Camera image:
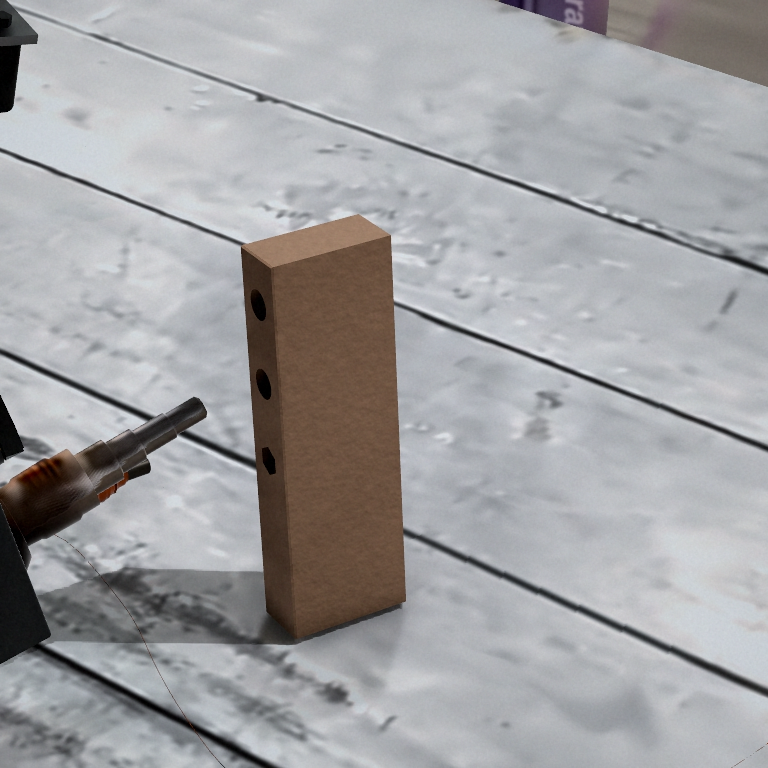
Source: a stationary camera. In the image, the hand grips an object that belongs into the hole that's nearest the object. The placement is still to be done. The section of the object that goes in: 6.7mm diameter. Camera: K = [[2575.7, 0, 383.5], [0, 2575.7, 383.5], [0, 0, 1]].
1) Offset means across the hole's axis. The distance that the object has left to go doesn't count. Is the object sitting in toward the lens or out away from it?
out

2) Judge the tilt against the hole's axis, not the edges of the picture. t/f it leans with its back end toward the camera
false

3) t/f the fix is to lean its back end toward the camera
true

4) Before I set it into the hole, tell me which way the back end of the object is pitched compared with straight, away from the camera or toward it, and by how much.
Away from the camera by 11.5°

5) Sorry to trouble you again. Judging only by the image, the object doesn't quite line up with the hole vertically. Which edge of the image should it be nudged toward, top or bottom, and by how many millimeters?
Top, 1 mm

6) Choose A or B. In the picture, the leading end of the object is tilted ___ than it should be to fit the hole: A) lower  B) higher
B

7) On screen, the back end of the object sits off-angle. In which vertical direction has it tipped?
Down
